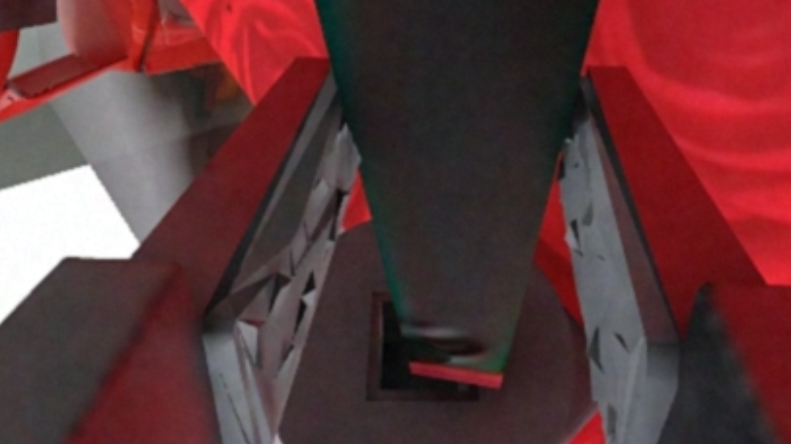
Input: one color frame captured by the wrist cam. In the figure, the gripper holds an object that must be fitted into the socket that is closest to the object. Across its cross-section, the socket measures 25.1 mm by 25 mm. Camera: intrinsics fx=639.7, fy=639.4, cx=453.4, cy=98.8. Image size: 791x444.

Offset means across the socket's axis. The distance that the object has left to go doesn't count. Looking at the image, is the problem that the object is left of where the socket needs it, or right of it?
It's right of it.
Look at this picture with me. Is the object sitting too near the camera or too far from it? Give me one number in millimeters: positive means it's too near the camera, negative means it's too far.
-1.7 mm
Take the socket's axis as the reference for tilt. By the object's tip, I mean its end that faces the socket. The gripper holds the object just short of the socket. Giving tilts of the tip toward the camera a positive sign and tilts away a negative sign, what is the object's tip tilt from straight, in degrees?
-6°
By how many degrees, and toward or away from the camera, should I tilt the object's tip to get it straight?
6 degrees, toward the camera.
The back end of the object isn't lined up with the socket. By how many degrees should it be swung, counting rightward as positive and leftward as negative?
+4°
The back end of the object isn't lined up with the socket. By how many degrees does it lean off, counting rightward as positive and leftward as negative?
-4°
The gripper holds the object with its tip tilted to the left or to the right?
The tip is tilted to the right.
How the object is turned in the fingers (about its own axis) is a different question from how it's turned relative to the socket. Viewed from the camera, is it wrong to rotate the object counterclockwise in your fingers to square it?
No
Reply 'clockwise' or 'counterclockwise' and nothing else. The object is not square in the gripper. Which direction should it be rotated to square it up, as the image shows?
counterclockwise
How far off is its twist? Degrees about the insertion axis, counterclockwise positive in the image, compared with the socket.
-10
